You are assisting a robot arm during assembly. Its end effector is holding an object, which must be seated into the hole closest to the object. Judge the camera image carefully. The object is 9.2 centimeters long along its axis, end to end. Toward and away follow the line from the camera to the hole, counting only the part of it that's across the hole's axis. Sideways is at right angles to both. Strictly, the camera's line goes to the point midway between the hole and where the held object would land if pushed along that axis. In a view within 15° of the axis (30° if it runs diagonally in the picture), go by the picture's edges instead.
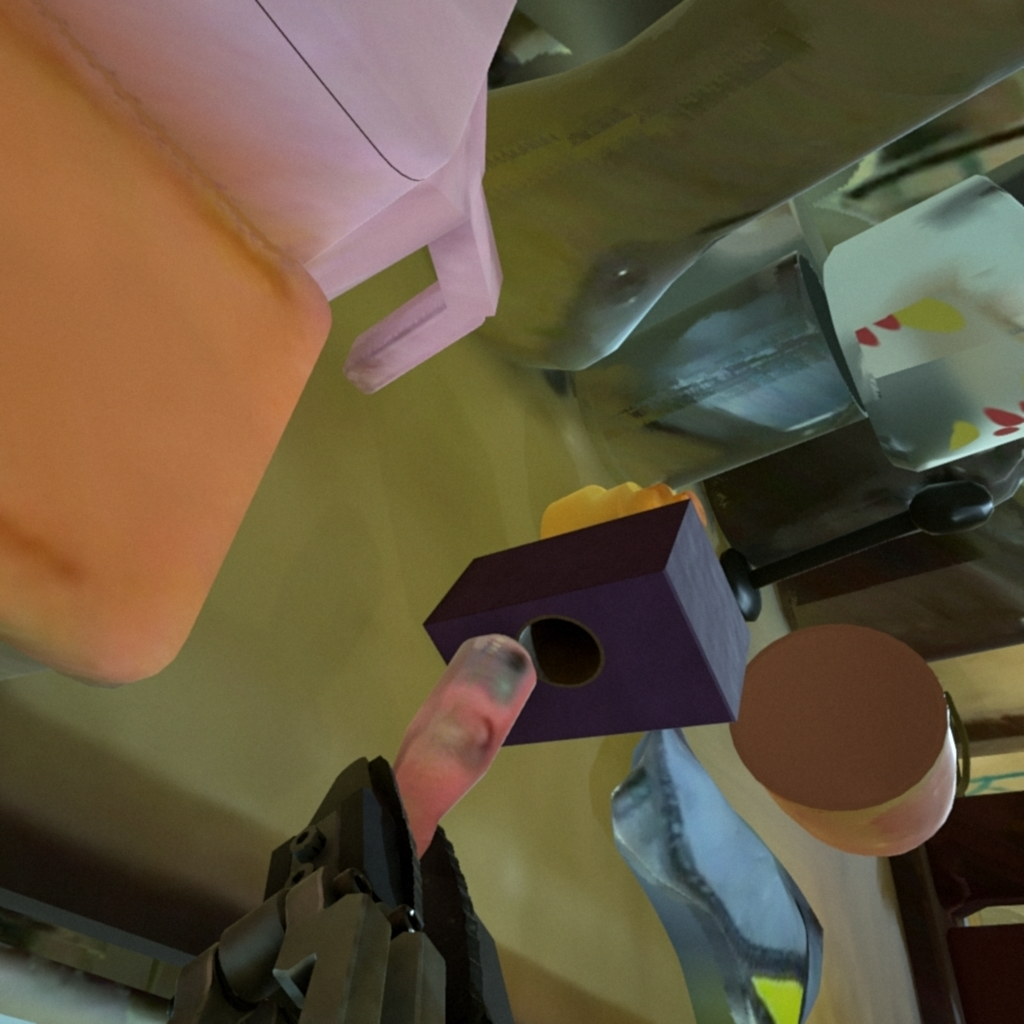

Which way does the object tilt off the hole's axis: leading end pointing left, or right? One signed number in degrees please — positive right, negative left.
1
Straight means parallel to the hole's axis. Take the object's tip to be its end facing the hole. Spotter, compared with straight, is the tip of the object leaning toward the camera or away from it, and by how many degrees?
Toward the camera, 9°
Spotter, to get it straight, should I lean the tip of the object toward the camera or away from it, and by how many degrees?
Away from the camera, 9°
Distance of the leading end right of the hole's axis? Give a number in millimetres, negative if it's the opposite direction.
-13.1
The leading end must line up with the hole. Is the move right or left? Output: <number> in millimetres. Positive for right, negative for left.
13.1
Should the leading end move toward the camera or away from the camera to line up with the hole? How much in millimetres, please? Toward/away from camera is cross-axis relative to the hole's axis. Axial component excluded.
5.9 mm away
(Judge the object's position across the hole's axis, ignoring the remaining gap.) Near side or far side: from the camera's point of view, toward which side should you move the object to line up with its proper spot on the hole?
Far side
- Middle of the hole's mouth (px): (559, 652)
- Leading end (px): (505, 653)
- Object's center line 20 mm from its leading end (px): (470, 709)
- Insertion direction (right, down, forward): [0.36, -0.47, 0.81]
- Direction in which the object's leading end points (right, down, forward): [0.43, -0.57, 0.70]
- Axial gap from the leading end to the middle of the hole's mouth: 17.1 mm
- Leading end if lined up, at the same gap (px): (540, 691)
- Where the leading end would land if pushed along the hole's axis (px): (527, 617)
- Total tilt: 9°
